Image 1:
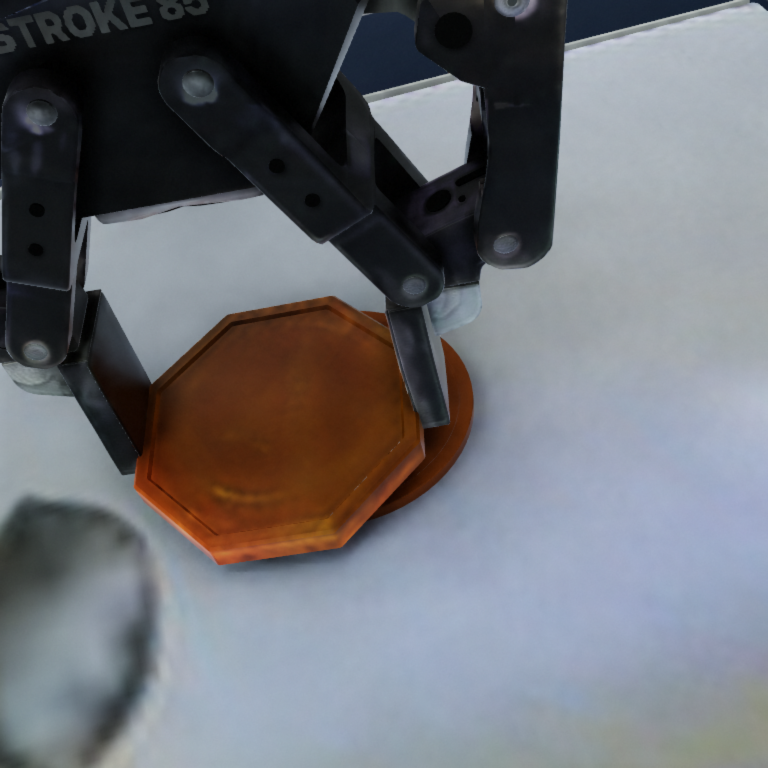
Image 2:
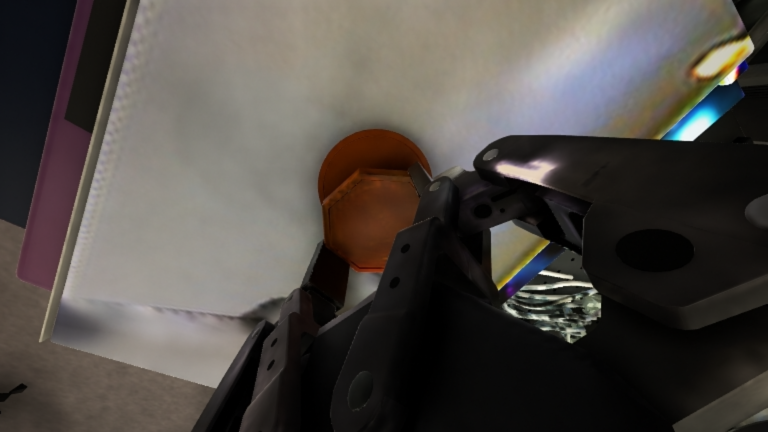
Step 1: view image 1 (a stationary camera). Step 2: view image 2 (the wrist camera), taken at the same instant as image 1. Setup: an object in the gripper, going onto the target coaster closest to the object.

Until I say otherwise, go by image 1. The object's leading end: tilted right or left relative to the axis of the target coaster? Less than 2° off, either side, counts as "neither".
Right
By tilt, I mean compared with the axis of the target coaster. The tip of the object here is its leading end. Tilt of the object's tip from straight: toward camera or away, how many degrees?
Away, 5°
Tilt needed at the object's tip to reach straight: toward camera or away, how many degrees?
Toward, 5°
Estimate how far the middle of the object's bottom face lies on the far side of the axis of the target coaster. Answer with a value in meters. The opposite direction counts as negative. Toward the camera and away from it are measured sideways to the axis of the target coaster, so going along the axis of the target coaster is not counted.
-0.012
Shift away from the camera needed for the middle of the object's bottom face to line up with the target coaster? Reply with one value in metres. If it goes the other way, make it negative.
0.012
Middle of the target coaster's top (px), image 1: (332, 405)
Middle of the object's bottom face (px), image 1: (284, 431)
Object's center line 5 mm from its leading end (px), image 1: (278, 418)
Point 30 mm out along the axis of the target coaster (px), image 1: (309, 313)
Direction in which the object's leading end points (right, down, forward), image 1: [0.20, 0.60, 0.78]
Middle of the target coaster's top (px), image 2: (375, 190)
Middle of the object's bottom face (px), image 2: (380, 222)
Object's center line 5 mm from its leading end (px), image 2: (381, 227)
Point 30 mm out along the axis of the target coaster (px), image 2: (378, 209)
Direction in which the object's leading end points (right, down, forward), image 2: [-0.08, -0.50, 0.86]
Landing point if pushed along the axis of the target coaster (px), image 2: (380, 217)
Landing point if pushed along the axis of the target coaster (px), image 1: (291, 455)
